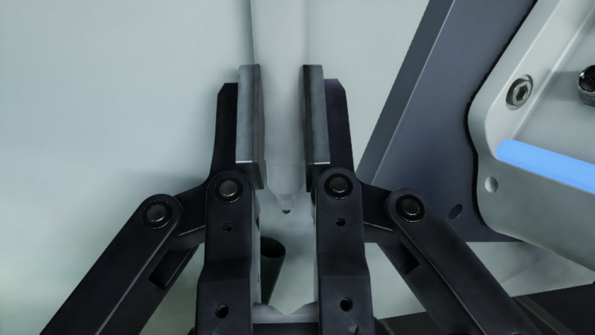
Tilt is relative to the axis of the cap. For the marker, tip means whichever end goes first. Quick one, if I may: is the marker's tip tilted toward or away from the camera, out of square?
Away
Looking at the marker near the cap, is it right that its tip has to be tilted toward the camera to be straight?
Yes
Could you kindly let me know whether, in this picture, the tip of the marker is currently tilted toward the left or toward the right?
The tip is tilted toward the right.
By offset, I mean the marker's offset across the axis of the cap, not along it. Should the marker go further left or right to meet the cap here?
left
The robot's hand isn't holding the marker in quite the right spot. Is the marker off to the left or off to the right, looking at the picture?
It's off to the right.
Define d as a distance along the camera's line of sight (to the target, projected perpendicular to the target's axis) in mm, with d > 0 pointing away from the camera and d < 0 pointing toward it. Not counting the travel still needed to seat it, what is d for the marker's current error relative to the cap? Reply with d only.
2.6
